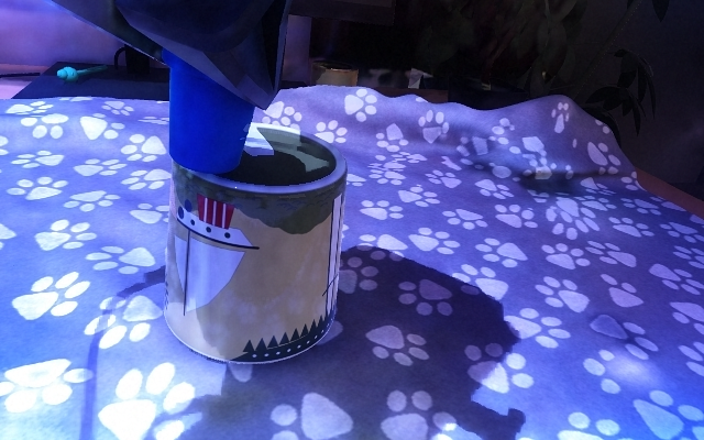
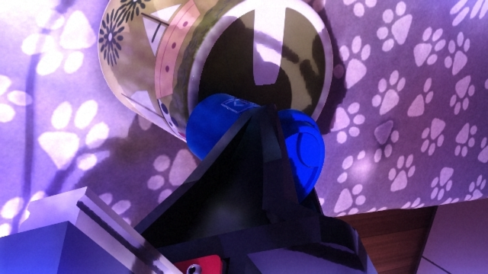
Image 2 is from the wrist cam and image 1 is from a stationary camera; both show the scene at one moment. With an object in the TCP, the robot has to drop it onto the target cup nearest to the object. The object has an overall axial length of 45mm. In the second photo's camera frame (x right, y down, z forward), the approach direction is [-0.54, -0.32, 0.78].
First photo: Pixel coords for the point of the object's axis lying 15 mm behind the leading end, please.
(209, 123)
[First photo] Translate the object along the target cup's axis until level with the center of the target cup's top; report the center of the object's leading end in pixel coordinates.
(204, 169)
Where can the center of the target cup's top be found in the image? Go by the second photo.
(266, 84)
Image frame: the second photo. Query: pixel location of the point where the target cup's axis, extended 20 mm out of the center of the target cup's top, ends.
(295, 96)
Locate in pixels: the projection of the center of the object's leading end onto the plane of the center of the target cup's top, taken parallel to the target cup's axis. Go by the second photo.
(206, 121)
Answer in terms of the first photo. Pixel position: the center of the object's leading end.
(204, 159)
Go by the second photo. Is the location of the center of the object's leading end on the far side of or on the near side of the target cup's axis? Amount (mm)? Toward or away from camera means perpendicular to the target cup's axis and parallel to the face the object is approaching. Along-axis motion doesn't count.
near side, 18.7 mm
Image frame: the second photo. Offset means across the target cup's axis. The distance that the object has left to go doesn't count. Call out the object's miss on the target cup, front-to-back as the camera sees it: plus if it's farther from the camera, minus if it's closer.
-18.7 mm
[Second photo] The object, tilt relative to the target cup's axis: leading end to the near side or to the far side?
near side
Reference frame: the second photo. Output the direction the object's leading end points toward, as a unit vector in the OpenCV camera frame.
[-0.64, -0.36, 0.68]
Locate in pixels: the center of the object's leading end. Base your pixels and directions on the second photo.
(212, 124)
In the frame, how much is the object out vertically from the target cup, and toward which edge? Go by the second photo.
24.7 mm, toward the bottom edge
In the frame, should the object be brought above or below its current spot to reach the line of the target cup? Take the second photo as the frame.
Above
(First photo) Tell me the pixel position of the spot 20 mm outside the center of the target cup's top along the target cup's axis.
(264, 110)
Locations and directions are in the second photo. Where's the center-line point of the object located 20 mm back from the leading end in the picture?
(244, 143)
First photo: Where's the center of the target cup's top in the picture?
(262, 153)
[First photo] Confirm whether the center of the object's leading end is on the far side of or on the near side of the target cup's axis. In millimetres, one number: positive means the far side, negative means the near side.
-19.8
